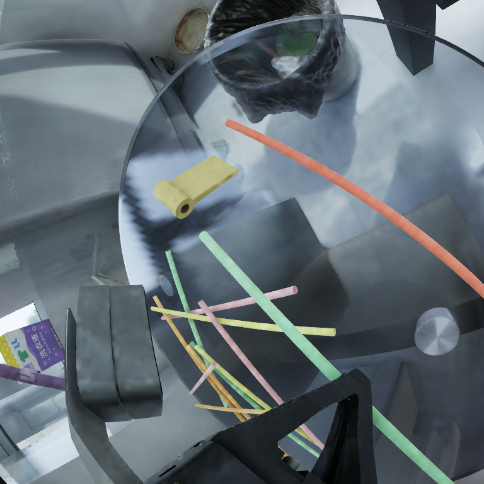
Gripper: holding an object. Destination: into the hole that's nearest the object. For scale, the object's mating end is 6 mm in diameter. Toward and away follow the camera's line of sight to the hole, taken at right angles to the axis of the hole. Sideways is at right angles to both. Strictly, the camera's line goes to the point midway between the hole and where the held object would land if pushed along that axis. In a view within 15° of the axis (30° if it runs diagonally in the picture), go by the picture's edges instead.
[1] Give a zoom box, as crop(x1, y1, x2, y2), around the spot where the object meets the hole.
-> crop(160, 170, 260, 270)
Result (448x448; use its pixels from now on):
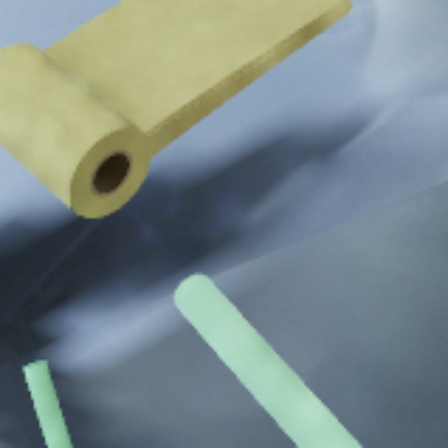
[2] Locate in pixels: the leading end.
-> (191, 291)
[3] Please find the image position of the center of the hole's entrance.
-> (111, 173)
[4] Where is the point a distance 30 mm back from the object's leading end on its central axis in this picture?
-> (316, 431)
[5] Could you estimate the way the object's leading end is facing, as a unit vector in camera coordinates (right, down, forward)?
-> [-0.62, -0.61, 0.49]
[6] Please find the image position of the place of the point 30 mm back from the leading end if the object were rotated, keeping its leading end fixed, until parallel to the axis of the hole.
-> (341, 420)
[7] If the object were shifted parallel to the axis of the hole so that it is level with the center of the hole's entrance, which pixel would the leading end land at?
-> (114, 224)
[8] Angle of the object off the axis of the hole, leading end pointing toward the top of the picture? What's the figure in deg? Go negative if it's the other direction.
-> 6
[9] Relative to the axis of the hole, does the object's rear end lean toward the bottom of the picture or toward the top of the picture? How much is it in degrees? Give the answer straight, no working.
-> down, 6 degrees
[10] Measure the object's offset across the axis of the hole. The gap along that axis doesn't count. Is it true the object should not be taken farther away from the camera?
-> Yes
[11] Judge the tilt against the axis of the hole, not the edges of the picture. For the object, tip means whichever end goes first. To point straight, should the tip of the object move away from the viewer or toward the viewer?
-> toward
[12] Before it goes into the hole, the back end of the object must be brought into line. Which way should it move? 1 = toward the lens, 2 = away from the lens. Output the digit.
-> 2
